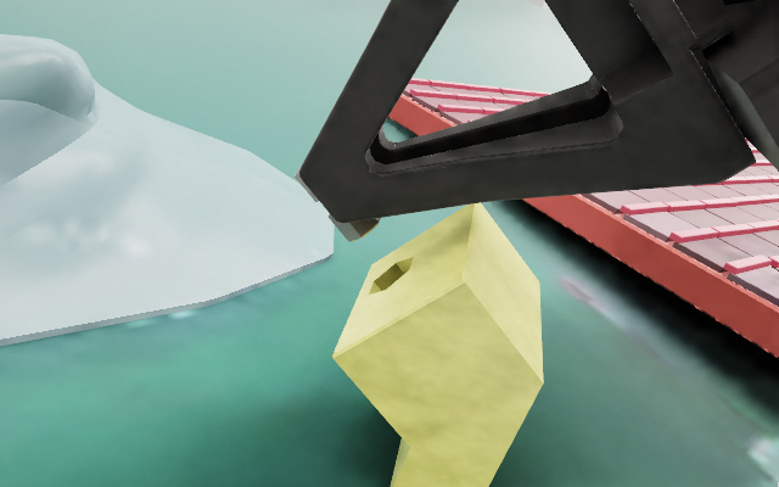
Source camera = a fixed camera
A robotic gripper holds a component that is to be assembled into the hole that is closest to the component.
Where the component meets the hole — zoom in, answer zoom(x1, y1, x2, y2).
zoom(340, 190, 470, 320)
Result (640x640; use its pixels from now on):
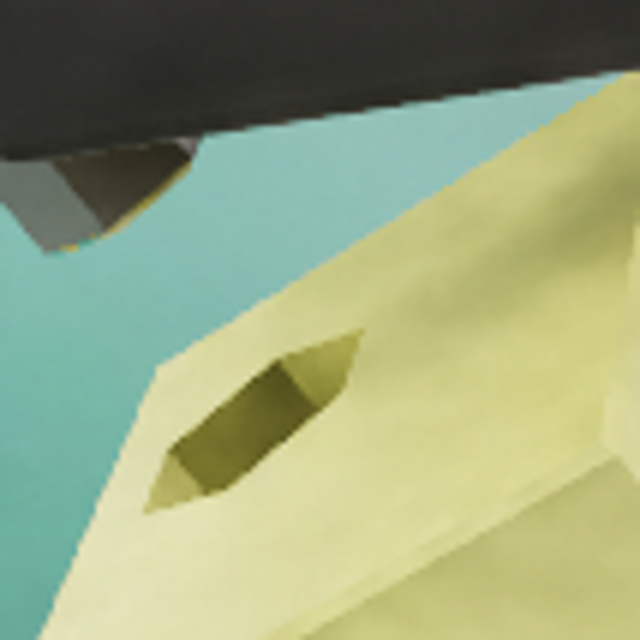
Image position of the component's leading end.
(137, 194)
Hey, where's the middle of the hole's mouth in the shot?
(252, 422)
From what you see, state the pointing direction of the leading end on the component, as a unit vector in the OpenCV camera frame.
[0.61, 0.75, 0.25]
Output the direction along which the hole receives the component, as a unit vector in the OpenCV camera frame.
[0.60, 0.76, 0.24]
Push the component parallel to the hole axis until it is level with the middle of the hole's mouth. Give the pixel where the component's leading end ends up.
(288, 382)
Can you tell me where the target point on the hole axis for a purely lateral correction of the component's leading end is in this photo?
(99, 233)
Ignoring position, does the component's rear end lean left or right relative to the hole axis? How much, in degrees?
left, 0.7 degrees
